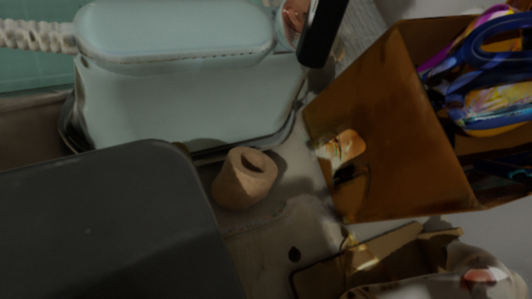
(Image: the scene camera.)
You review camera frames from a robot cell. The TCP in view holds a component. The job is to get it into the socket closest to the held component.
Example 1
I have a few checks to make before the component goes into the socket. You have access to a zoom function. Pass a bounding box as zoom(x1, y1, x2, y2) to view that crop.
zoom(160, 0, 450, 290)
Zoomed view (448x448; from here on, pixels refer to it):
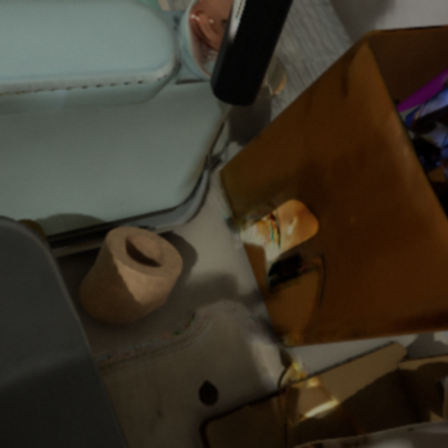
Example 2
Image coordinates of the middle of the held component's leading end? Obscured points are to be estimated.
(231, 92)
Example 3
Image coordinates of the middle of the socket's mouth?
(145, 250)
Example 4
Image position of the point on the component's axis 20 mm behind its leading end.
(249, 40)
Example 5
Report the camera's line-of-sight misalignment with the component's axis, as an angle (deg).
65.8
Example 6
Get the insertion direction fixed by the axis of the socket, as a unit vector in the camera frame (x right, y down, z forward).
[-0.37, 0.80, 0.47]
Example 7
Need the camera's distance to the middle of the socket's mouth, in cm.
22.4 cm
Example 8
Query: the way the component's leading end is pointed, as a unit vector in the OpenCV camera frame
[-0.20, 0.72, 0.66]
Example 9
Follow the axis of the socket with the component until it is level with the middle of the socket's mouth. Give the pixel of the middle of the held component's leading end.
(153, 259)
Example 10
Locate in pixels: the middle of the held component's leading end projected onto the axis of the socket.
(219, 84)
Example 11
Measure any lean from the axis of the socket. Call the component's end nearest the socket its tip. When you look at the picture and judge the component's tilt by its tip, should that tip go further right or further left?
The tip should go further left.
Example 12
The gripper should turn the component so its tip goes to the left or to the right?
So the tip goes to the left.
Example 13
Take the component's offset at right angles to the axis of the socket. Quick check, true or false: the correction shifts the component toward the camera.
False
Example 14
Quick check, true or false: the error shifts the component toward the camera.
True
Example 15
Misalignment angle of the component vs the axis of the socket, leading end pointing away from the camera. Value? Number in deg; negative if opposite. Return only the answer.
13.8
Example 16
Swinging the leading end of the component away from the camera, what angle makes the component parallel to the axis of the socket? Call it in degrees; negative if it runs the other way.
-13.8
